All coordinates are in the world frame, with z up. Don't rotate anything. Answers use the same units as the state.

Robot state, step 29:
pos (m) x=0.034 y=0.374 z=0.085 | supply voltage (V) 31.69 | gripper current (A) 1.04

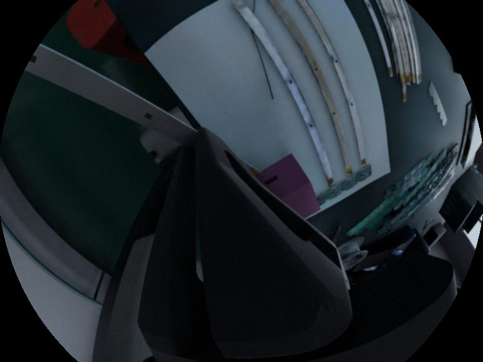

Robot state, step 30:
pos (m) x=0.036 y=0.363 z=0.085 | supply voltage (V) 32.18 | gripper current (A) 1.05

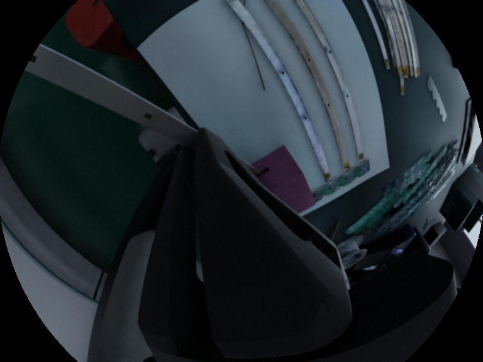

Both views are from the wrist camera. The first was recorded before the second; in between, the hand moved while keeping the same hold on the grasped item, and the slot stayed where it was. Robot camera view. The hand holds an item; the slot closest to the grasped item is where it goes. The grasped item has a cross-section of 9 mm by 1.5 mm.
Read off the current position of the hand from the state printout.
x=0.036 y=0.363 z=0.085
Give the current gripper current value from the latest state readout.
1.05 A
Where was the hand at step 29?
x=0.034 y=0.374 z=0.085
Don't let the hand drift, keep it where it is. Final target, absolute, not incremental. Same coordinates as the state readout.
x=0.036 y=0.363 z=0.085
